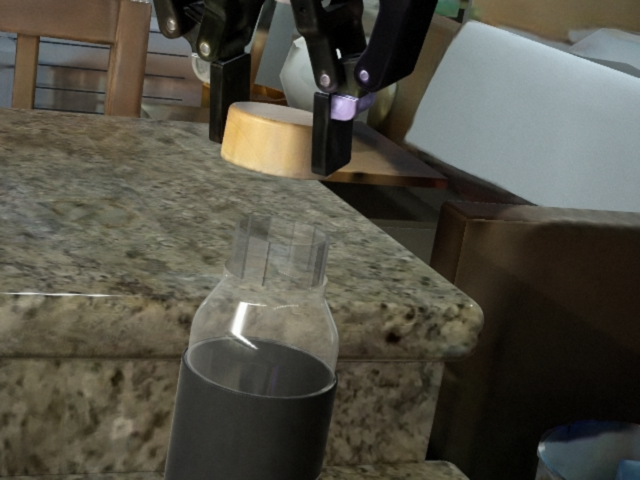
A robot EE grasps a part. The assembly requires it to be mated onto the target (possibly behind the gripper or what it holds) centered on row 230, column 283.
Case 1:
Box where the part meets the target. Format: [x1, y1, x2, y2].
[140, 100, 350, 310]
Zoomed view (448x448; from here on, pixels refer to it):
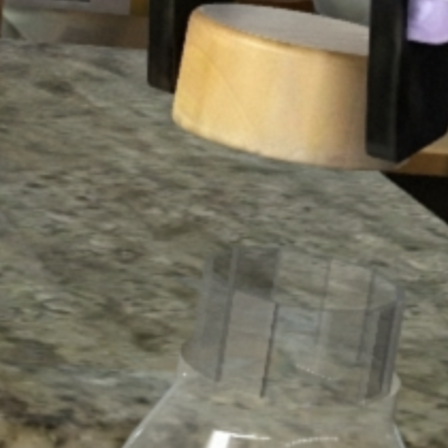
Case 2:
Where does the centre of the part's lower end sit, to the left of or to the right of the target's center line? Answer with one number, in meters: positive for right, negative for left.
-0.0077
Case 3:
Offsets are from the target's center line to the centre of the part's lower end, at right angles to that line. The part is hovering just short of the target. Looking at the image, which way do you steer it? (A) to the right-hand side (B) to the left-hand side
A
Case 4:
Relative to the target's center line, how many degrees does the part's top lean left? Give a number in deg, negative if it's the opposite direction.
-1.6
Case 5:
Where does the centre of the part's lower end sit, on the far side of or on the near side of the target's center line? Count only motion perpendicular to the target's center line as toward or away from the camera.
far side
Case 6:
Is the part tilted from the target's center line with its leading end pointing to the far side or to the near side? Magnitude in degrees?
2.9 degrees to the near side
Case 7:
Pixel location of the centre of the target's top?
[305, 278]
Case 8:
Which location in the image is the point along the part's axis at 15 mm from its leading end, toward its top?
[303, 68]
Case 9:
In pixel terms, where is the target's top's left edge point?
[201, 261]
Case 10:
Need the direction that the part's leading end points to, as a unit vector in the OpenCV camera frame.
[-0.19, 0.95, 0.23]
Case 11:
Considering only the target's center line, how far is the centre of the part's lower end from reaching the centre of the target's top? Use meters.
0.0277 m
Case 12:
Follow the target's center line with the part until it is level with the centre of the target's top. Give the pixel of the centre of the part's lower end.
[269, 267]
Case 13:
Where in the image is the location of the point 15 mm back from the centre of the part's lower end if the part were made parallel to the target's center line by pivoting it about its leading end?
[301, 69]
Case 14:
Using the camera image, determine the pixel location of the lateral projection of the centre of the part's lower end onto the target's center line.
[326, 150]
